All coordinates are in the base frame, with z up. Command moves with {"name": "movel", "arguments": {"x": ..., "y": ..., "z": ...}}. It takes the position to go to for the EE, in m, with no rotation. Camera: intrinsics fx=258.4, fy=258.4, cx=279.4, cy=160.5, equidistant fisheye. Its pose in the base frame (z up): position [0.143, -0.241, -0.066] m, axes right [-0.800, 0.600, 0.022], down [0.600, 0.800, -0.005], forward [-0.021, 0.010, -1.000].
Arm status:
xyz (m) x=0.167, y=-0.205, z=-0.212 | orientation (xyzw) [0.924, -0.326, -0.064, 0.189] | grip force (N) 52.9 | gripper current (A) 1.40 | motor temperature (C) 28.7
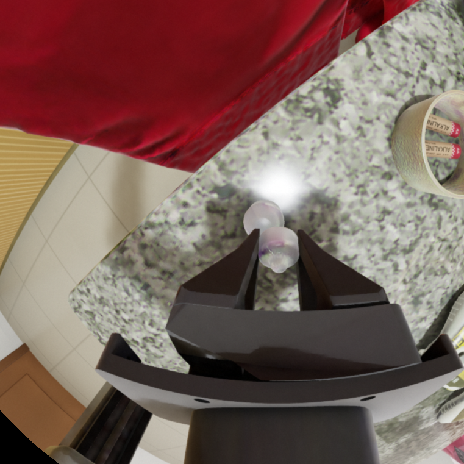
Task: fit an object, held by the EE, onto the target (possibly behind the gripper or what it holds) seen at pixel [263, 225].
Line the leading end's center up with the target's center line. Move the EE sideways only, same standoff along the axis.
{"name": "movel", "arguments": {"x": 0.174, "y": -0.212, "z": -0.212}}
